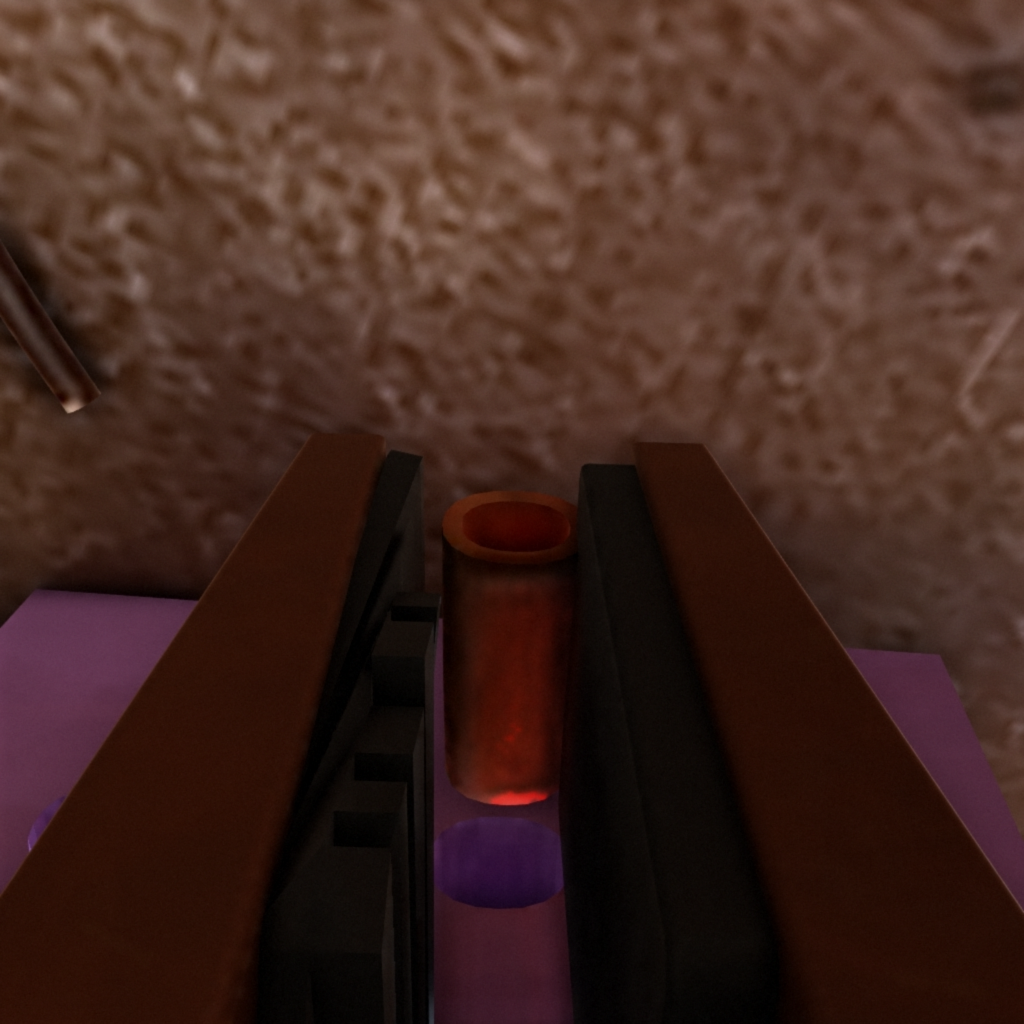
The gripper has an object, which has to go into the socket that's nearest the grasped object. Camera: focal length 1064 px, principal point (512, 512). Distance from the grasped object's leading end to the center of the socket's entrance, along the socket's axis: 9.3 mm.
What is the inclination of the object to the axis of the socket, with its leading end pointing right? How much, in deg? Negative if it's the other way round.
0
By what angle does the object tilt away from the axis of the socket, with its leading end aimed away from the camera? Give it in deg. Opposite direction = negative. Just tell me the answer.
8
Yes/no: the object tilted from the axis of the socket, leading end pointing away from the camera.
Yes
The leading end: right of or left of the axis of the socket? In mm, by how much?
Right, 0.3 mm
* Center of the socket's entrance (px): (499, 860)
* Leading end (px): (506, 764)
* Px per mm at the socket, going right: 13.6
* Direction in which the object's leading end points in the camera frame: [-0.03, 0.81, 0.59]
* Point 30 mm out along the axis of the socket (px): (509, 499)
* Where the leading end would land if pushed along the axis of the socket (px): (503, 861)
